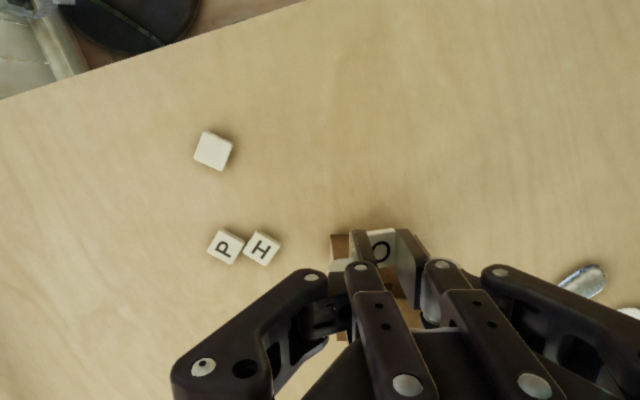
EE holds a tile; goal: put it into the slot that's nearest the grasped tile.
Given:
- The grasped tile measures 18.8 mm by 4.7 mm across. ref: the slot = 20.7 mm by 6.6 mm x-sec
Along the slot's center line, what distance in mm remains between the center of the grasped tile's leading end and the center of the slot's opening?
8.6 mm
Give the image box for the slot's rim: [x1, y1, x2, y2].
[351, 282, 395, 290]
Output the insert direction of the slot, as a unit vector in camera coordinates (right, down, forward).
[-0.01, 0.96, 0.29]
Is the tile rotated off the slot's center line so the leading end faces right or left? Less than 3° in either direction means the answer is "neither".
neither
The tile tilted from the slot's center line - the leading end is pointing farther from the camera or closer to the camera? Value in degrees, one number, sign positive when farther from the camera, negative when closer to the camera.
0.5
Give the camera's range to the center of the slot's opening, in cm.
17.9 cm
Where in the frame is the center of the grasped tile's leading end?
(377, 266)
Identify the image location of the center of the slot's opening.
(373, 286)
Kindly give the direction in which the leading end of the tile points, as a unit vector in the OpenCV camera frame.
[0.01, 0.95, 0.30]
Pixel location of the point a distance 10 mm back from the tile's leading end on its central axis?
(377, 248)
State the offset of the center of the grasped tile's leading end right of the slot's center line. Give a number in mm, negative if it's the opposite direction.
1.3
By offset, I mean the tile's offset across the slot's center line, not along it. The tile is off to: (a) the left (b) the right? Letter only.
b
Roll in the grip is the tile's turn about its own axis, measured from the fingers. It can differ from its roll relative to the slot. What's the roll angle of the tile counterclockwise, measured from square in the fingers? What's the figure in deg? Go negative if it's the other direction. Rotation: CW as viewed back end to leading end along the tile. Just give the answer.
17.5
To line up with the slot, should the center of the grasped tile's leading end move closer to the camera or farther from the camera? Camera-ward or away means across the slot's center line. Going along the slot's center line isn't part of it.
Closer
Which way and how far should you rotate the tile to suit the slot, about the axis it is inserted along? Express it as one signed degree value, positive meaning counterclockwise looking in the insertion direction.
-17.6°
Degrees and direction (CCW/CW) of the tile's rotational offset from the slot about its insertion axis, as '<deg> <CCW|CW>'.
17.6 CCW
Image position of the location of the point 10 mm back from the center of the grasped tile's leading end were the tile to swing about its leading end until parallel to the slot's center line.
(378, 248)
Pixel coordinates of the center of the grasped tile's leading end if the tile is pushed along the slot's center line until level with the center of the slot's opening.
(376, 282)
